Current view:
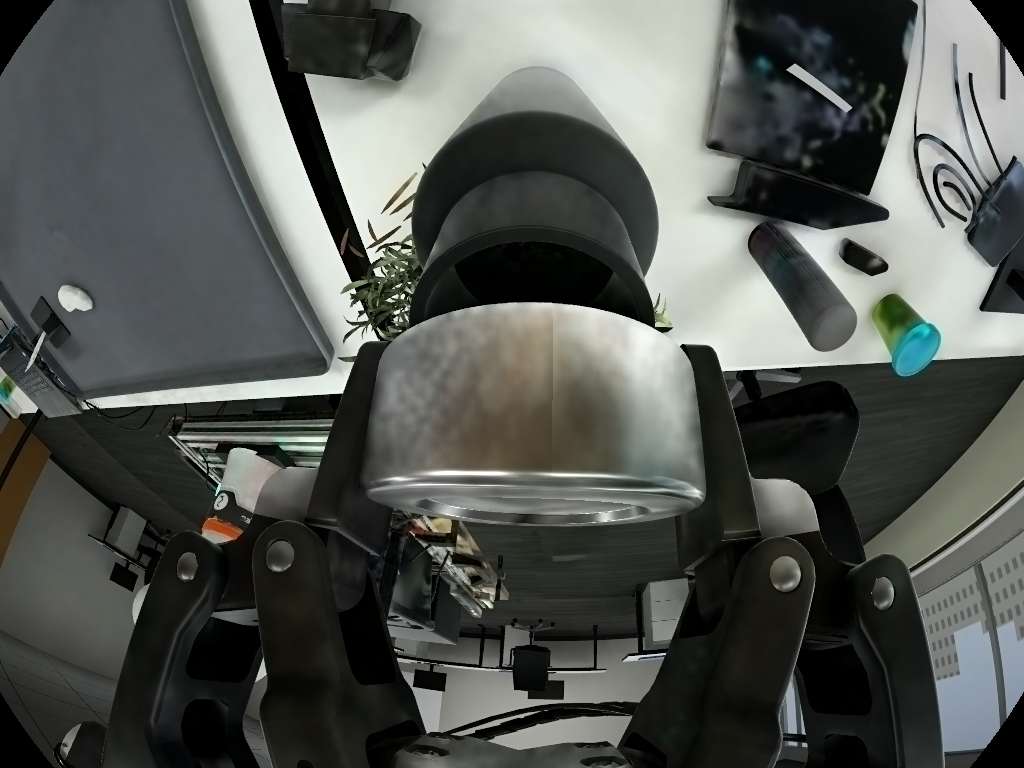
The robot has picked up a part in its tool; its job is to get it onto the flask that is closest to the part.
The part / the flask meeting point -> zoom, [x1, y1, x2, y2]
[290, 70, 780, 560]
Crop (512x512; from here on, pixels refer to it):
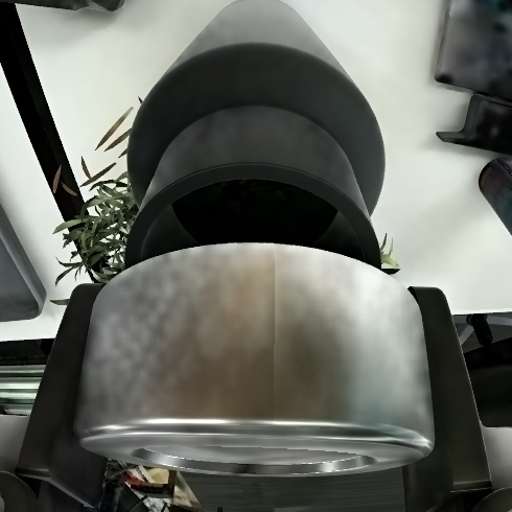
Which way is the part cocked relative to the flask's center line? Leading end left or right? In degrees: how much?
0.4° left
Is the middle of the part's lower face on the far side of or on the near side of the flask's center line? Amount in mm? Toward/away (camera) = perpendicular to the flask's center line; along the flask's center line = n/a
3.0 mm to the far side
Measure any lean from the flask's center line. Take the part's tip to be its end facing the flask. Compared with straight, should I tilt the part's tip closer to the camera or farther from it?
Farther from the camera.
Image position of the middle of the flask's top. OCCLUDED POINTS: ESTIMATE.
(252, 282)
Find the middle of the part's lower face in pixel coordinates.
(256, 334)
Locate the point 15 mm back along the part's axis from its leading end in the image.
(254, 418)
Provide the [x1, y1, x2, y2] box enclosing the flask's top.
[123, 164, 383, 362]
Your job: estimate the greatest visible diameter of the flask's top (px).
260
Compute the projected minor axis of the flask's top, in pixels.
198
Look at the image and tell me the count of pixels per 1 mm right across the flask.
5.3
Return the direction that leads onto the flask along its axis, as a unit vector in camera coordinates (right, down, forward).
[0.06, -0.74, 0.67]
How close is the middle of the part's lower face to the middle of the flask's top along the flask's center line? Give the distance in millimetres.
10.5 mm
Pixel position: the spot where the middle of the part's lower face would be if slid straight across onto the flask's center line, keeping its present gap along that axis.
(250, 322)
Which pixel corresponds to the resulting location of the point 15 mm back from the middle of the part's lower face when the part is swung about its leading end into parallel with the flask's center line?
(254, 407)
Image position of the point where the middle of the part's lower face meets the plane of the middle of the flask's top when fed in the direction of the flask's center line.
(257, 294)
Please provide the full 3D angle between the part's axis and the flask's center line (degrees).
18.6
